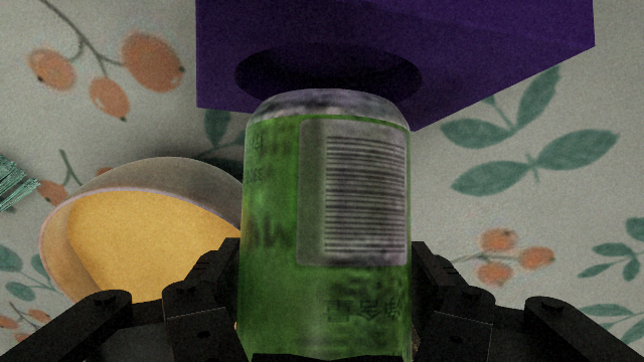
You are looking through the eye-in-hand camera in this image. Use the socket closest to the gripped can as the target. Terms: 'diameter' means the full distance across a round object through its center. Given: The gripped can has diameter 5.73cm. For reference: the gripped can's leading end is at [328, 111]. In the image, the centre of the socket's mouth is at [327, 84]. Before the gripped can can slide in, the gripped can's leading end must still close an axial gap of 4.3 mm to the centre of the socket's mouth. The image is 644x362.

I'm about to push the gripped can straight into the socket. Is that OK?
Not yet. Move the gripped can 15.1 mm nearer to the camera. Then slide it straight in.
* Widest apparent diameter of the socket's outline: 189 px
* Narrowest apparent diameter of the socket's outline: 70 px
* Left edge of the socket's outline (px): [235, 82]
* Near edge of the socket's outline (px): [328, 42]
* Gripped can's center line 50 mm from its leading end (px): [325, 254]
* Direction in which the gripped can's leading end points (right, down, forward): [0.02, -0.99, 0.13]
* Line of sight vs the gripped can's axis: 73°
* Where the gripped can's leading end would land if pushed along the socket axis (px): [328, 100]
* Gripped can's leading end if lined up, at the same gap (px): [327, 97]
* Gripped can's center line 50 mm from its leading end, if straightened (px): [324, 253]
